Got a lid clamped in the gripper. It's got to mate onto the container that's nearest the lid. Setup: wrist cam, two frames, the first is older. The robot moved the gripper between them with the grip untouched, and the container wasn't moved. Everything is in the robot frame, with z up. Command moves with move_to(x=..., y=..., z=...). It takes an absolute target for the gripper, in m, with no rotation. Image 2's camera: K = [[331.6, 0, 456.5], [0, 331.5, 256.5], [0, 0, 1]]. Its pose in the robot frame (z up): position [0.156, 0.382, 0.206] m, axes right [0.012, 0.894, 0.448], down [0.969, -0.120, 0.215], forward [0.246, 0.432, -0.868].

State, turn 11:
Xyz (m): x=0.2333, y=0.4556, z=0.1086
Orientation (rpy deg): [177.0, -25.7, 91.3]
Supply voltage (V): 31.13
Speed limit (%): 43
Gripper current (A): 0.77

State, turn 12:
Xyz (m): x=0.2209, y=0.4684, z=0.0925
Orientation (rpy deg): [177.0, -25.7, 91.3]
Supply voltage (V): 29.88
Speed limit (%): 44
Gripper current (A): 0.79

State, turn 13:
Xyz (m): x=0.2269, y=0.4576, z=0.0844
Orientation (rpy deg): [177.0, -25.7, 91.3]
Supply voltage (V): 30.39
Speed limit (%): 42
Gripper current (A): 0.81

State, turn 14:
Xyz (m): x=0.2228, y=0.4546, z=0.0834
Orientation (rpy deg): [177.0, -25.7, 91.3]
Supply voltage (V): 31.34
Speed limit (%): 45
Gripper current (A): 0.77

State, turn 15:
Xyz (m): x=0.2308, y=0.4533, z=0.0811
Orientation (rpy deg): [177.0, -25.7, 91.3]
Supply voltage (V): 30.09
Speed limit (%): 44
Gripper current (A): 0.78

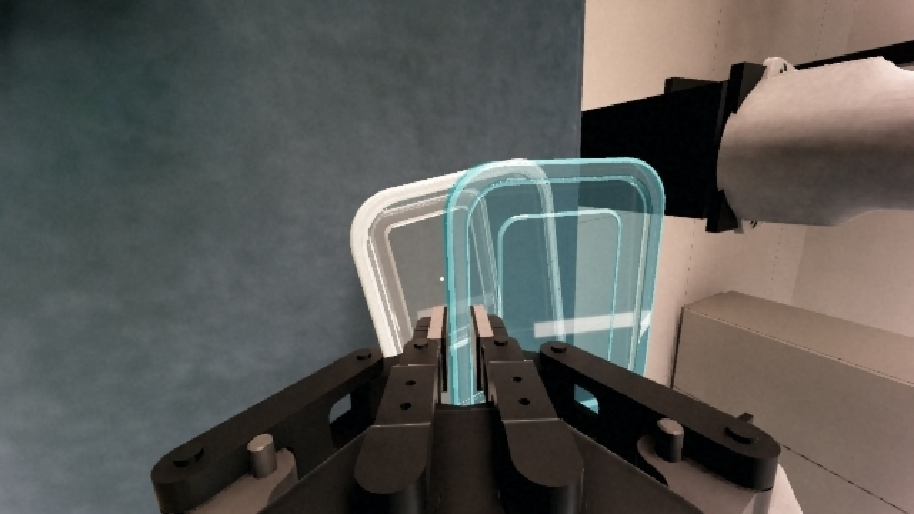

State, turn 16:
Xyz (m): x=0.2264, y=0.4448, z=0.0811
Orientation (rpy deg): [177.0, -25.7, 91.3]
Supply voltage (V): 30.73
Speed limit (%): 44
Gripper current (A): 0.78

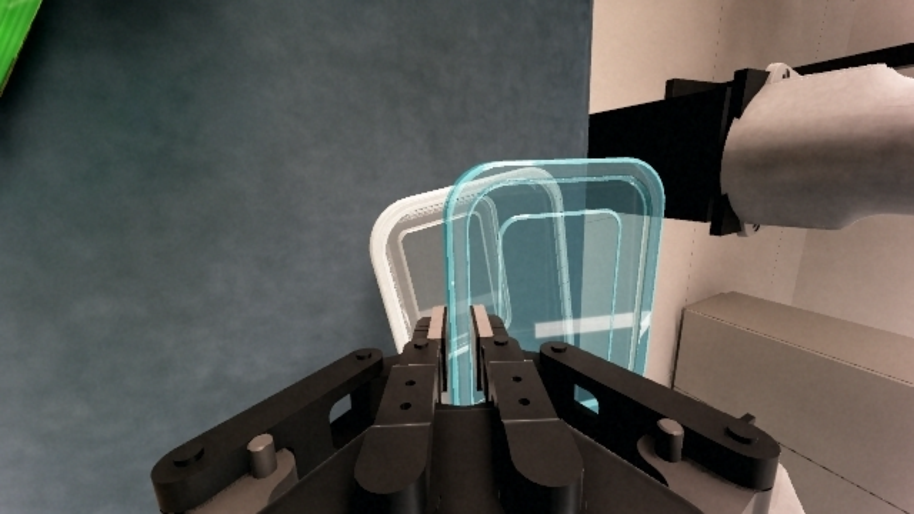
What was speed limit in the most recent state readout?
44%
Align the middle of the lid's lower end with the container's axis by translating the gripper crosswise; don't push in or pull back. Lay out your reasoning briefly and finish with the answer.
Now at x=0.2264, y=0.4448, z=0.0811
Move by x=0.0077, y=-0.0229, z=0.0000
x: 0.2264 + 0.0077 = 0.2341
y: 0.4448 - 0.0229 = 0.4219
z: 0.0811 + 0.0000 = 0.0811
=> move_to(x=0.2341, y=0.4219, z=0.0811)
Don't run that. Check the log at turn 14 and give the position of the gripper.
x=0.2228, y=0.4546, z=0.0834
